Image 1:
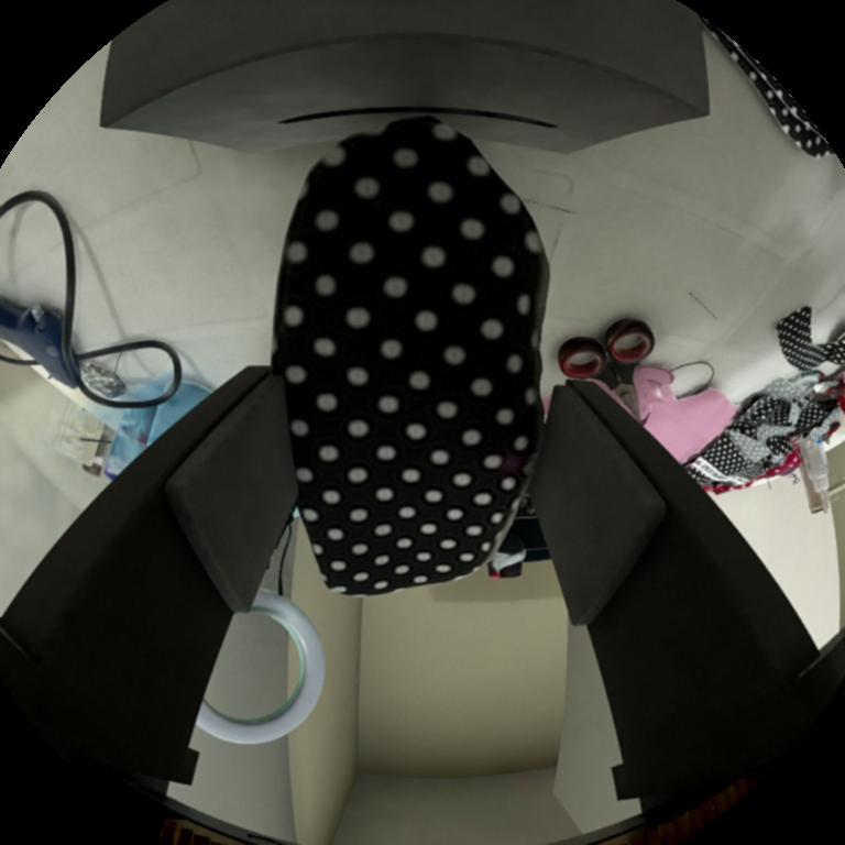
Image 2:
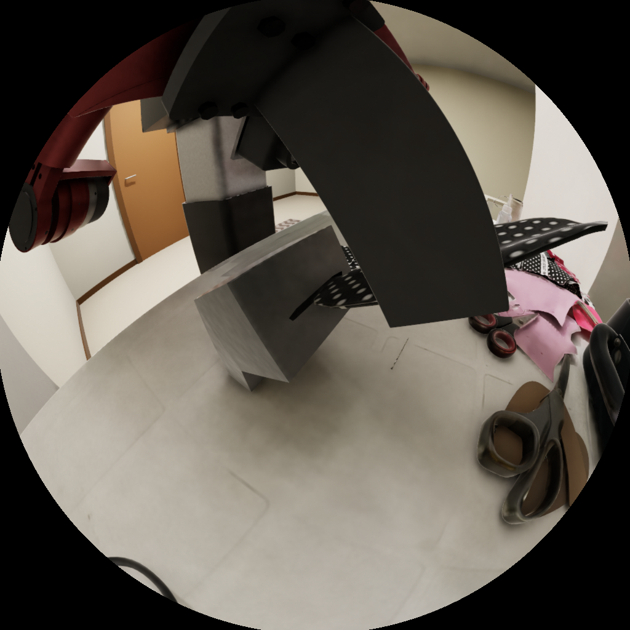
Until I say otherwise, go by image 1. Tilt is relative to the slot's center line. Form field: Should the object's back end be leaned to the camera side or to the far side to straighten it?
The back end should be leaned 5.2° to the far side.

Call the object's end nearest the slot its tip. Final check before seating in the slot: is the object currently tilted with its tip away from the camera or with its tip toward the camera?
It is tilted with its tip 5.2° away from the camera.

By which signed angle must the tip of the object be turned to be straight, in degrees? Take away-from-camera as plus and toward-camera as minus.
-5.2°
